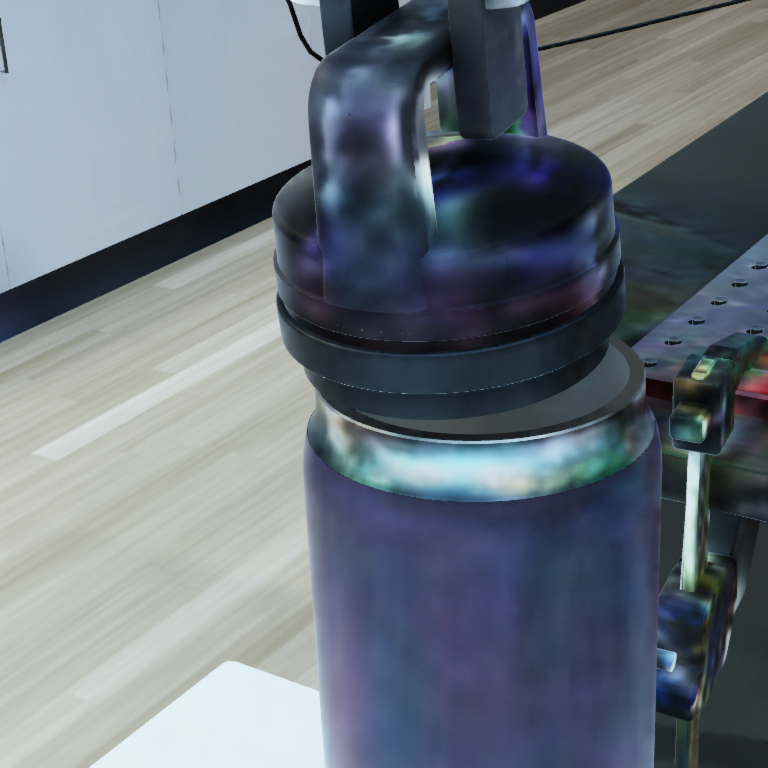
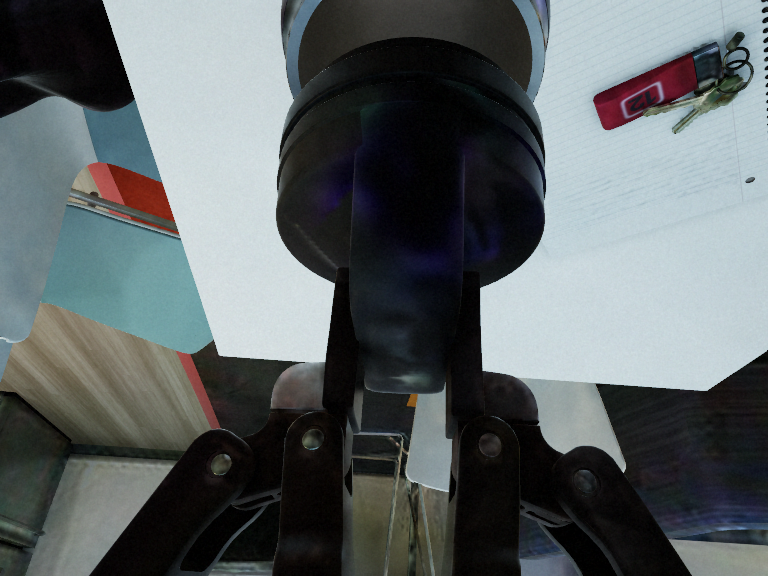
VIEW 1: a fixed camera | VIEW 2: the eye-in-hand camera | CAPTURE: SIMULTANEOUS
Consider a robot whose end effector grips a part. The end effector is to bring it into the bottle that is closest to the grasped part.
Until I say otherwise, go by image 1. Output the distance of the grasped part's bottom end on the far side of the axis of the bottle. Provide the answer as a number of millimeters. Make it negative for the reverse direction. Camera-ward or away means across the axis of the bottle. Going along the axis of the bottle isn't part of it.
-11
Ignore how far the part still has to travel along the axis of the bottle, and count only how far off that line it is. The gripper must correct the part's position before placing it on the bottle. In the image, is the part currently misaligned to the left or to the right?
To the left
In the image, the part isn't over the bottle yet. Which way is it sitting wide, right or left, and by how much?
Left, 5 mm
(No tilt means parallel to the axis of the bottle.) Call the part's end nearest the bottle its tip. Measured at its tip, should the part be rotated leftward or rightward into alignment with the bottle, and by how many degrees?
Leftward, 3.4°
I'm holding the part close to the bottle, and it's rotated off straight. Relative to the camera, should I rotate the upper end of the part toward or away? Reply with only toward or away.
away
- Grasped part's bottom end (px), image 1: (455, 343)
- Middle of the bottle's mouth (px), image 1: (479, 370)
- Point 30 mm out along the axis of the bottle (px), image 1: (476, 249)
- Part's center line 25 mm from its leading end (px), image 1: (445, 241)
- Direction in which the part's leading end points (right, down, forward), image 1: [0.11, 0.88, 0.47]
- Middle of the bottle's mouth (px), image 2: (413, 79)
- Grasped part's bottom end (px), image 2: (411, 136)
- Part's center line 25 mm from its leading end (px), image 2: (409, 200)
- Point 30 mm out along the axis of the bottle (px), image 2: (414, 146)
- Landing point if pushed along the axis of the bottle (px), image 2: (411, 112)
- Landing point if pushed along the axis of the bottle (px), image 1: (456, 389)
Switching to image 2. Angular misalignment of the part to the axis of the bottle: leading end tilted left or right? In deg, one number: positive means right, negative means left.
+1.3
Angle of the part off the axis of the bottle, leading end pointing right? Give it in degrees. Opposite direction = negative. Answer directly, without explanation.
+1.3
